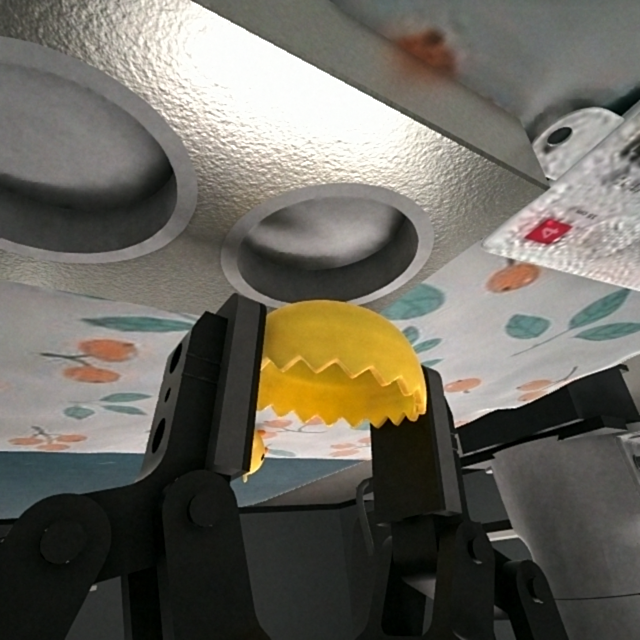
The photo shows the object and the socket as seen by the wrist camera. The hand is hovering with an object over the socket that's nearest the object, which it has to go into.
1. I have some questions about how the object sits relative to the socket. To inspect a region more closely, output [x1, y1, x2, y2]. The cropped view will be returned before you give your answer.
[160, 80, 520, 440]
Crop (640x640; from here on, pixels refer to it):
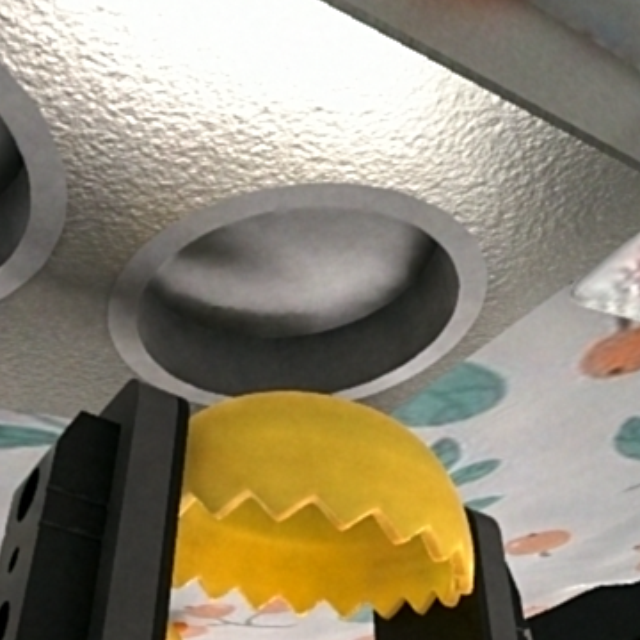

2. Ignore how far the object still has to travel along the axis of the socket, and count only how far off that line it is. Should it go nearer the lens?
Yes

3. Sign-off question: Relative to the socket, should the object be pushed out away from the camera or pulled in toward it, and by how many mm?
In toward the camera, 5.3 mm
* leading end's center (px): (308, 430)
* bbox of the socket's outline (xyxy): [136, 206, 458, 400]

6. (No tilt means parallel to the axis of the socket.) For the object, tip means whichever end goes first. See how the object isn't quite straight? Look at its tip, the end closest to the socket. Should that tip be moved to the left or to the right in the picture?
Left

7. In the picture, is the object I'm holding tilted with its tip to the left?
No
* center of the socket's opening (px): (299, 319)

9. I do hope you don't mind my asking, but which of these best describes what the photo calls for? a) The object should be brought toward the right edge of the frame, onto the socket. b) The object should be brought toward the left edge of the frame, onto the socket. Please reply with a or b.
a

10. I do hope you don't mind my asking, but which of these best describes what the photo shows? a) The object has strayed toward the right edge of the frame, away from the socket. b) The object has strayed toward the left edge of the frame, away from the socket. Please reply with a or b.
b
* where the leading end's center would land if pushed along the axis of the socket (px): (295, 340)
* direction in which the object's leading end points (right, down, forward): [0.12, -0.90, 0.43]
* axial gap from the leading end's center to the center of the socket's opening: 15.6 mm
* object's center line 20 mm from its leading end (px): (292, 565)

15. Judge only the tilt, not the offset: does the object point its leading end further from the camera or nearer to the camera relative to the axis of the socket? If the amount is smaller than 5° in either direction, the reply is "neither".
neither
